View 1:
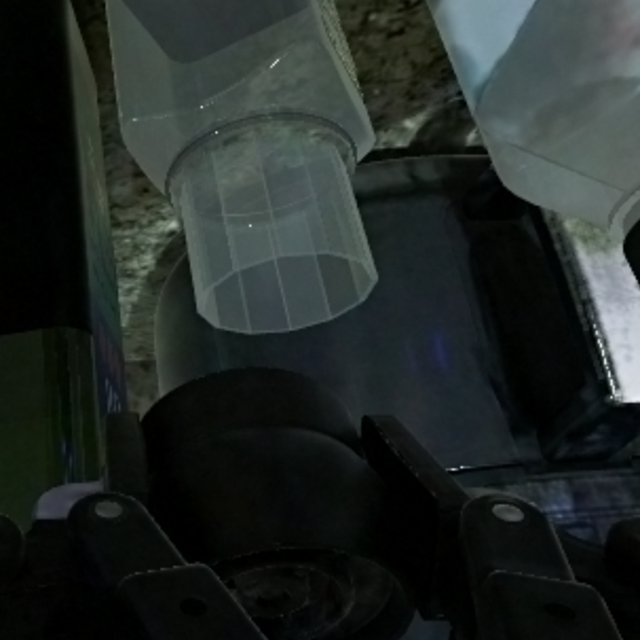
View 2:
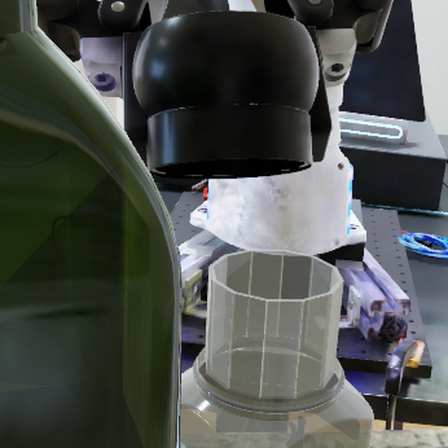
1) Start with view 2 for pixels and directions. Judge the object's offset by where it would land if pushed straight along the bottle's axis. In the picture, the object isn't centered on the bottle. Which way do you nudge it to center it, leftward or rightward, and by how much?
Rightward, 15.3 mm

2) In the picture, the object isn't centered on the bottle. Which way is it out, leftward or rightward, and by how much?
Leftward, 15.3 mm

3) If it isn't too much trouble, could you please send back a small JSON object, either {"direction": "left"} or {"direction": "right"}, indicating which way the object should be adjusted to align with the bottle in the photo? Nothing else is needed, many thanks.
{"direction": "right"}

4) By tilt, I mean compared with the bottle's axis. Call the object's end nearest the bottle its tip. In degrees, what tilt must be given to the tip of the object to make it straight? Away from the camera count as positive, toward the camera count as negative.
+23°

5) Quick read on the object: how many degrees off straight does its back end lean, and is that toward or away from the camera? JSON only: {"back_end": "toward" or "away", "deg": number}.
{"back_end": "away", "deg": 23}

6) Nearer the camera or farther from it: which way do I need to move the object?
Farther from it.

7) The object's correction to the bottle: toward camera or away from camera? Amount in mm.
Away from camera, 4.9 mm.

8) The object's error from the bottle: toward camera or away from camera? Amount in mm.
Toward camera, 4.9 mm.

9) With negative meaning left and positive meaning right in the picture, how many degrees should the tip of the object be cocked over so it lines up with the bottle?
-6°

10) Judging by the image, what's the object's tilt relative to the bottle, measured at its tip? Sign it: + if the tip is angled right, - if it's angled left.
6°

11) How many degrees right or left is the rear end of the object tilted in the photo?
6° left.
